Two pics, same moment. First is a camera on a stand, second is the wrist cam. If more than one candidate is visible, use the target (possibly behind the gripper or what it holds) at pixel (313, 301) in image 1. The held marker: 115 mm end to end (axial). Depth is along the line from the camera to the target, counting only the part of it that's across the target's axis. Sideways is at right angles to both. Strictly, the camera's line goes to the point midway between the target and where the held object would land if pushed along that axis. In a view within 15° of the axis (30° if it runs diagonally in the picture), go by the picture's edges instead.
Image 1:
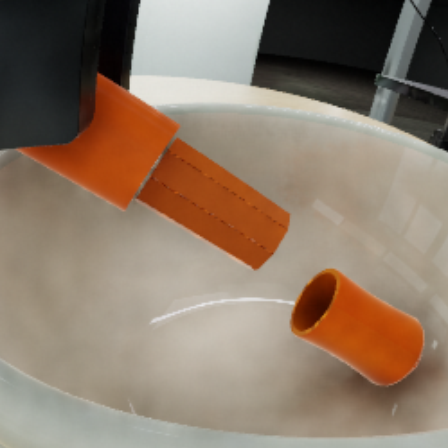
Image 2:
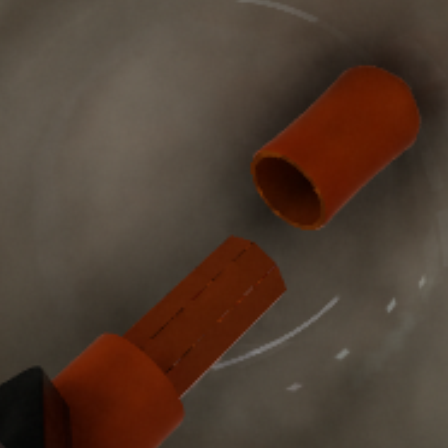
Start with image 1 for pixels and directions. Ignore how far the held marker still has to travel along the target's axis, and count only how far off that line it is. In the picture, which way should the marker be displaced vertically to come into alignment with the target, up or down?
Down
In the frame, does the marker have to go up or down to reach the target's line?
It has to go down in the frame.
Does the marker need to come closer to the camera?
No.
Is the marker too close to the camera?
Yes.
